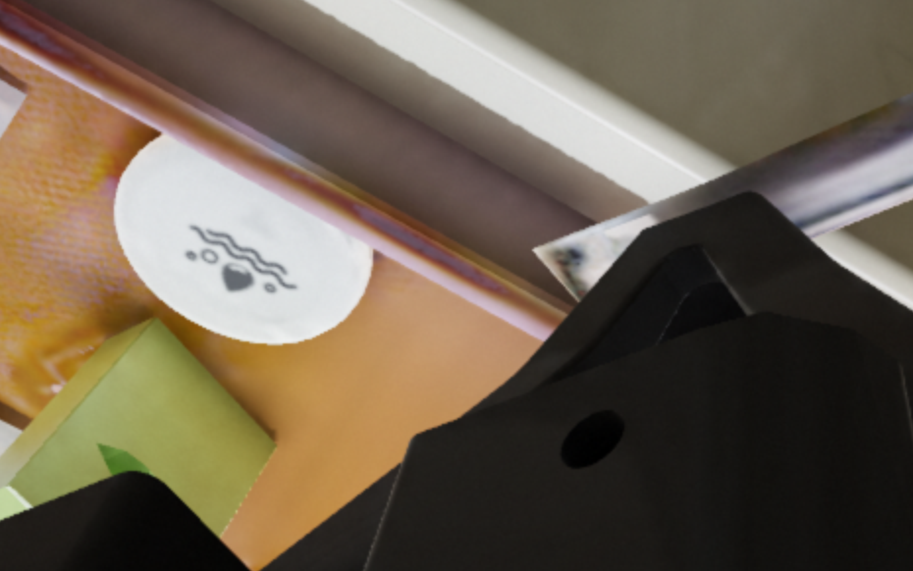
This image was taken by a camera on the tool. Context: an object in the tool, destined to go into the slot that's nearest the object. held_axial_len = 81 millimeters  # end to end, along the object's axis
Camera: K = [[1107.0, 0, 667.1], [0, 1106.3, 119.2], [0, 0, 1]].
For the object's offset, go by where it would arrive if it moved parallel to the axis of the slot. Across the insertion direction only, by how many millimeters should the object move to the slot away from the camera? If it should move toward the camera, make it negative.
+5 mm
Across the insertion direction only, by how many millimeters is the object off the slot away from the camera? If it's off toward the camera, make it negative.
-5 mm
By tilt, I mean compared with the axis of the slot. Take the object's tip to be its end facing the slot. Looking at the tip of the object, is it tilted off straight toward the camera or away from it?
Toward
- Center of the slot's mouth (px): [135, 476]
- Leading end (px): [566, 293]
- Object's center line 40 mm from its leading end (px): [835, 181]
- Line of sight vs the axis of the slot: 39 deg
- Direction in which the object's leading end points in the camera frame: [-0.85, 0.39, 0.35]
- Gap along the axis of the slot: 95 mm
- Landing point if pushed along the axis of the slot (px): [106, 483]
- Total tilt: 2 deg
